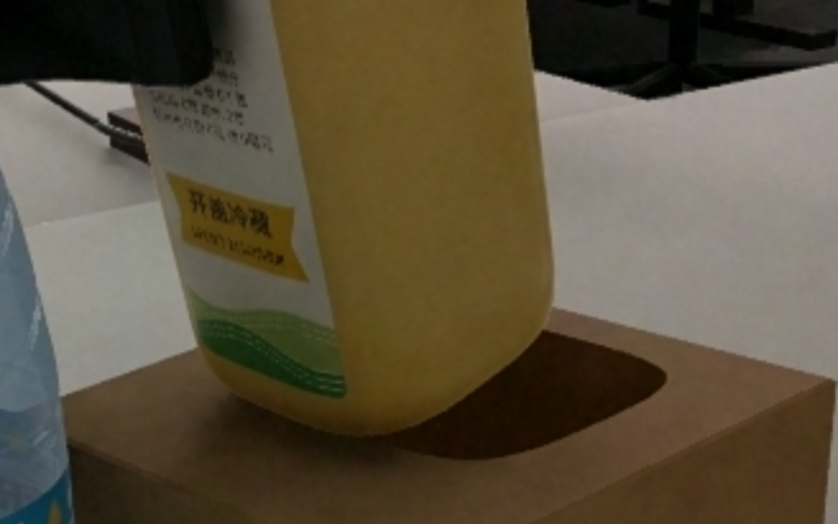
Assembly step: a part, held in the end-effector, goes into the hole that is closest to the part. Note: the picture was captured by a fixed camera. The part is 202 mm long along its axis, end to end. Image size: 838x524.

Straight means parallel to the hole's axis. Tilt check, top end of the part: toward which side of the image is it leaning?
Left
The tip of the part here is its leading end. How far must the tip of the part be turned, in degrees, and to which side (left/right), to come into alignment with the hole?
7 degrees, left
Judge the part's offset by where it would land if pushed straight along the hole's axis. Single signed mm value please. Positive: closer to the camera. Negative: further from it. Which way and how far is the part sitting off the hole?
2
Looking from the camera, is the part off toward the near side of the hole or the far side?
Near side
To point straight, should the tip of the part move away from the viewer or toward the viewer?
toward
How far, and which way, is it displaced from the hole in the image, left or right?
18 mm left
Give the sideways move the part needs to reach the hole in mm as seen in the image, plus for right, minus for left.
+18 mm
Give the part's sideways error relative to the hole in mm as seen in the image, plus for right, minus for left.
-18 mm
